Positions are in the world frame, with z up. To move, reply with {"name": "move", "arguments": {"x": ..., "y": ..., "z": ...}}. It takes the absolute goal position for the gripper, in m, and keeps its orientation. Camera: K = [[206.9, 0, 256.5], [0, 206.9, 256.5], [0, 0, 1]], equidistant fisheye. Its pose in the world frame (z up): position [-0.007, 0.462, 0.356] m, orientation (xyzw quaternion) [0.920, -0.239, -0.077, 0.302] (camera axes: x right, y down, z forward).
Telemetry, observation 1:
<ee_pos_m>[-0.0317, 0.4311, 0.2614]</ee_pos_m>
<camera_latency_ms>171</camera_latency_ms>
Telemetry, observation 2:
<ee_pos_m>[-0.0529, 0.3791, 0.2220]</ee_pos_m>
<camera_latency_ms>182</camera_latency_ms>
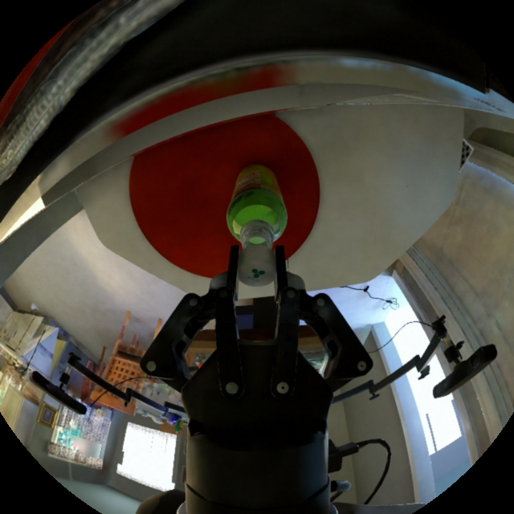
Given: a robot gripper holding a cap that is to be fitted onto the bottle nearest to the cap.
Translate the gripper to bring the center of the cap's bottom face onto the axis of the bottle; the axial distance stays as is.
{"name": "move", "arguments": {"x": -0.0527, "y": 0.3786, "z": 0.2220}}

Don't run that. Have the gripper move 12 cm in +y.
{"name": "move", "arguments": {"x": -0.0529, "y": 0.4991, "z": 0.2220}}
